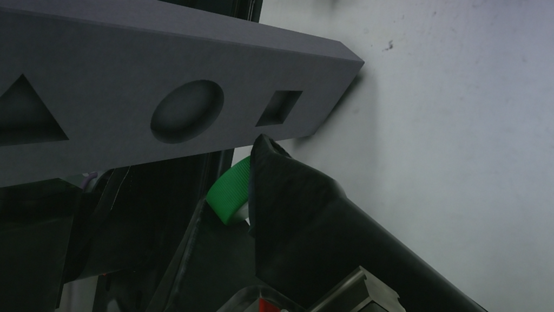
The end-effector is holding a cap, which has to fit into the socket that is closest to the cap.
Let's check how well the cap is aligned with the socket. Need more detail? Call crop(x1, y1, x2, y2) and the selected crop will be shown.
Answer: crop(120, 60, 300, 240)
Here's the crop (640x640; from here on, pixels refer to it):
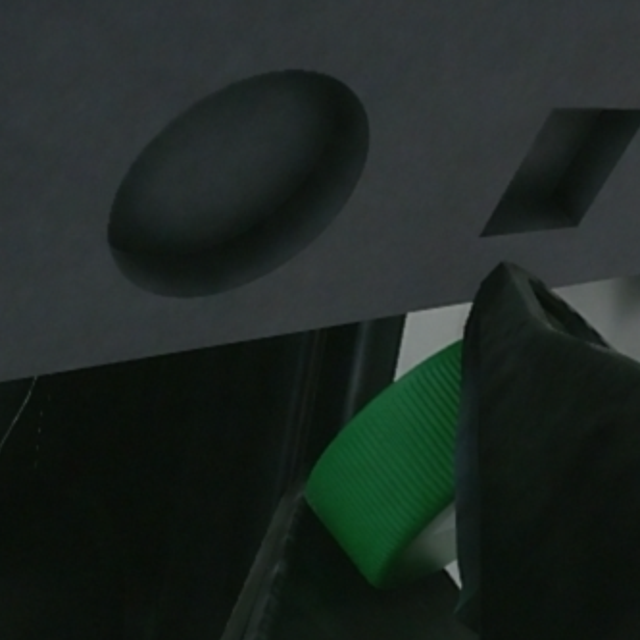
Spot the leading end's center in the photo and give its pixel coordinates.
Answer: (419, 417)
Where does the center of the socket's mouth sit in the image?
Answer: (246, 190)
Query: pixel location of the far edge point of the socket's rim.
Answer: (297, 254)
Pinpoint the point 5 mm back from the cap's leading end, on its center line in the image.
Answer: (447, 451)
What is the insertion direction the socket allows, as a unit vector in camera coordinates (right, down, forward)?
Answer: [-0.61, -0.69, 0.39]
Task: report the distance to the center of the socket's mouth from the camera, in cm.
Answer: 14.9 cm
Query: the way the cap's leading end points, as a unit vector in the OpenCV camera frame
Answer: [-0.63, -0.73, 0.27]
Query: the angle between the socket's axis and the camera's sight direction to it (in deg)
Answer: 52.9
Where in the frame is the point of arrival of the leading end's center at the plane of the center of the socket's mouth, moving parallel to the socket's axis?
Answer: (256, 212)
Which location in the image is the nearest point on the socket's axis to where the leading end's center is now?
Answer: (413, 399)
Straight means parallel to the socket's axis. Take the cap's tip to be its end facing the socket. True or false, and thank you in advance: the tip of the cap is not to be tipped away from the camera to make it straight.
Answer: False
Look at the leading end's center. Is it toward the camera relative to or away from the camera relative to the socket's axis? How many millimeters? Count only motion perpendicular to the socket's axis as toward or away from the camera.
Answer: 4.5 mm away
